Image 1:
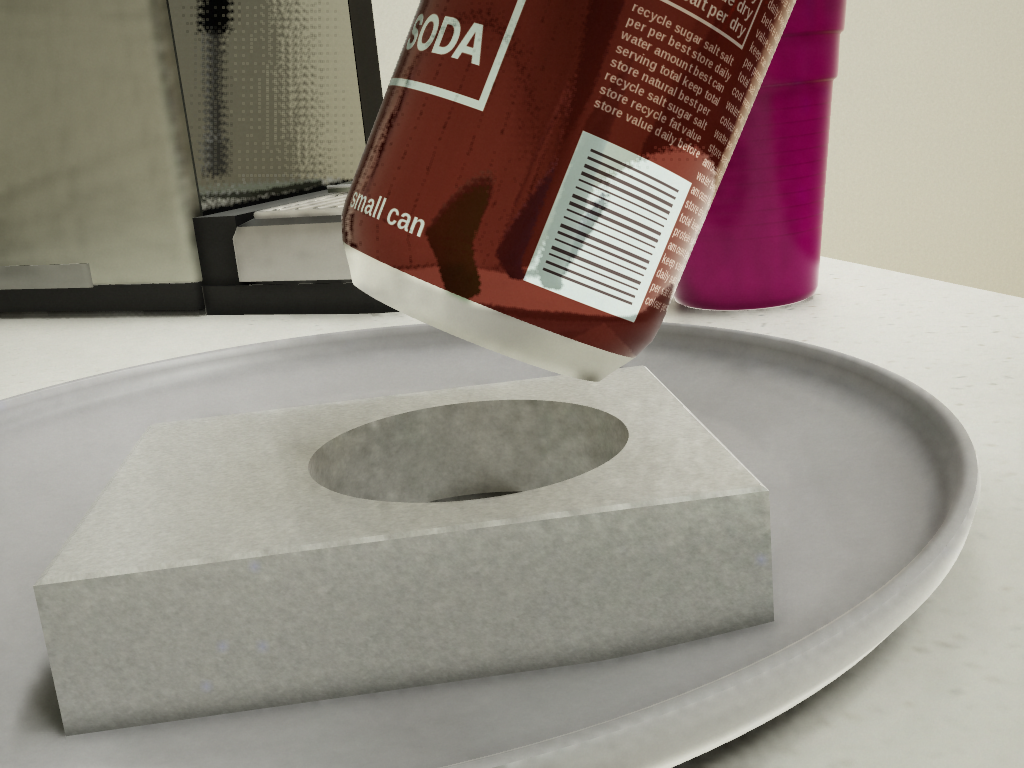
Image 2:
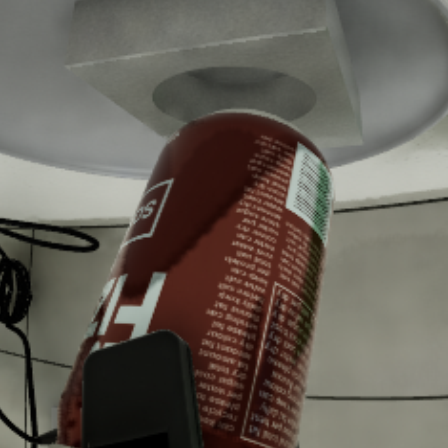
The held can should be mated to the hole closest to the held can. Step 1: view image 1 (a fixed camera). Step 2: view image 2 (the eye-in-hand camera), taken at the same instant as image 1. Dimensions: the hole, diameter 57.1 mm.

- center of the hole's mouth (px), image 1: (468, 444)
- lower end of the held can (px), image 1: (476, 332)
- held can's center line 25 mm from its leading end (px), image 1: (532, 191)
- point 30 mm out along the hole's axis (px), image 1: (450, 279)
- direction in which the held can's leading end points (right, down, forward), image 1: [-0.37, 0.92, 0.12]
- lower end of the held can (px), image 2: (252, 159)
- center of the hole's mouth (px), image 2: (234, 102)
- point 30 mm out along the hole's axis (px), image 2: (233, 187)
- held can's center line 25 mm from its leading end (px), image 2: (235, 221)
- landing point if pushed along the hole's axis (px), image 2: (252, 96)
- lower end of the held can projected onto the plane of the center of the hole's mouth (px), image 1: (489, 454)

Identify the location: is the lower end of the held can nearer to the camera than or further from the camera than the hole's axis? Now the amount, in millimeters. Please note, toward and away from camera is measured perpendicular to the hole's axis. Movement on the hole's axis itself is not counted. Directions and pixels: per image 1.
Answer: 7.3 mm nearer

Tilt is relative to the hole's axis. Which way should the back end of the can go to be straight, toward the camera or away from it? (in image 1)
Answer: Toward the camera, by 6°.

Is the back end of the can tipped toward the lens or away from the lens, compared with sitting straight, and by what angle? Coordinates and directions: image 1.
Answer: Away from the lens, 6°

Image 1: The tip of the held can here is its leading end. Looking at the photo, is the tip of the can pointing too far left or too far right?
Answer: It's pointing too far left.

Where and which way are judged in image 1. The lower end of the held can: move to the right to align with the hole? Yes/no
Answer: no

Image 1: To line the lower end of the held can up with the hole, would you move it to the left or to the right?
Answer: left
